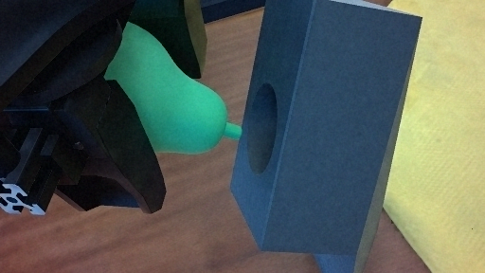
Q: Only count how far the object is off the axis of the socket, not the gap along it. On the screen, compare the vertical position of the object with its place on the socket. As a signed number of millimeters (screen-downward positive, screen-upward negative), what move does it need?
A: -2.2 mm
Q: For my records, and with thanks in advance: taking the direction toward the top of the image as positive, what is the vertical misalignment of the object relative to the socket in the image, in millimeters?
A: -2.2 mm
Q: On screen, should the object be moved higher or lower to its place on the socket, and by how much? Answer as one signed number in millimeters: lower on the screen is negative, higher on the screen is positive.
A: +2.2 mm
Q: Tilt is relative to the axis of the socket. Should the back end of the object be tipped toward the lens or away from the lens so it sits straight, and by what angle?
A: Away from the lens, 6°
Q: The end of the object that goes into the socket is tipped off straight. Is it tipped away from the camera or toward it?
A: away
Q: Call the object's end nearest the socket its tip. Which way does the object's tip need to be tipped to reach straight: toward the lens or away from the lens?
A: Toward the lens, by 6°.
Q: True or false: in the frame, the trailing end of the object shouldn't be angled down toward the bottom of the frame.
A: False
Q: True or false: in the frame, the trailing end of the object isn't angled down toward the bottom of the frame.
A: True
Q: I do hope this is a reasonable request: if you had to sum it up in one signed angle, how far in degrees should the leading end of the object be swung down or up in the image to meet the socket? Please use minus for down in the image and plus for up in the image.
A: +10°
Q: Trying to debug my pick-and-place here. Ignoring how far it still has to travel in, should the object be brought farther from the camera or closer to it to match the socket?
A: Closer
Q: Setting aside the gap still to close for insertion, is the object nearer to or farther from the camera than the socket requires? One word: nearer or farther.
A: farther
